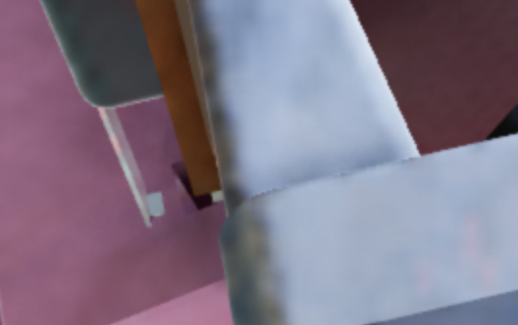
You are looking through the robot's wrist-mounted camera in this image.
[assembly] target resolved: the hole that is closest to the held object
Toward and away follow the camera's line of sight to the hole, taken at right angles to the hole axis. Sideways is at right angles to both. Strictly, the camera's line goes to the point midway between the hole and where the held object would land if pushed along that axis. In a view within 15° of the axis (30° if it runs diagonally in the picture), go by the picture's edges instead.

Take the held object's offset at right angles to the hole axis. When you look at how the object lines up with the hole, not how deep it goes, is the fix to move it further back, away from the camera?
Yes
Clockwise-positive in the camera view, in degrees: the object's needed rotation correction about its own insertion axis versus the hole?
-5°
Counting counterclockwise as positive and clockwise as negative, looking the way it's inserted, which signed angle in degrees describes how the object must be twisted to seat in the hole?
5°
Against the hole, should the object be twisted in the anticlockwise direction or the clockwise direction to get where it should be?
anticlockwise
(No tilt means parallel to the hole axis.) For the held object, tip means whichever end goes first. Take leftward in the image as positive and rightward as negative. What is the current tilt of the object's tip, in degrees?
7°
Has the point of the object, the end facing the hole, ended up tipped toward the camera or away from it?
Away from it
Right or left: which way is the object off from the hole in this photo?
It's off to the left.
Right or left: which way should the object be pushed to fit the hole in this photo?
It should be pushed to the right.
